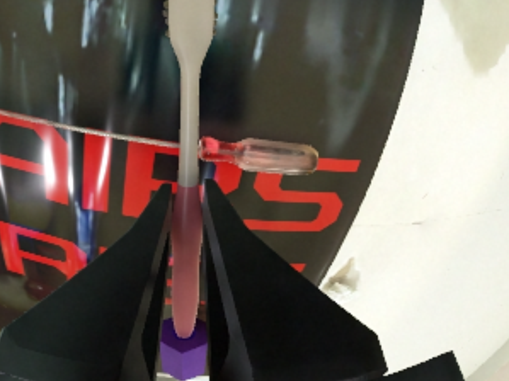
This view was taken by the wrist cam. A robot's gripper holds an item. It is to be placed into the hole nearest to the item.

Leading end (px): (183, 336)
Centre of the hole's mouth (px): (184, 332)
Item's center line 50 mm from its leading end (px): (185, 288)
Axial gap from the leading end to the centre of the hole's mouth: 1.3 mm
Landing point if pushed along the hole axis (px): (183, 337)
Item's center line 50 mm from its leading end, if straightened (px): (183, 281)
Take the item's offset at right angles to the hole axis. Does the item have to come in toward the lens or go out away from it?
out
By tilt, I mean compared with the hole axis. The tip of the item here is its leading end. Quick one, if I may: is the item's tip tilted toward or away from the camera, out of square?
Away
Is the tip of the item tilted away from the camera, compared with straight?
Yes
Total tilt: 5°
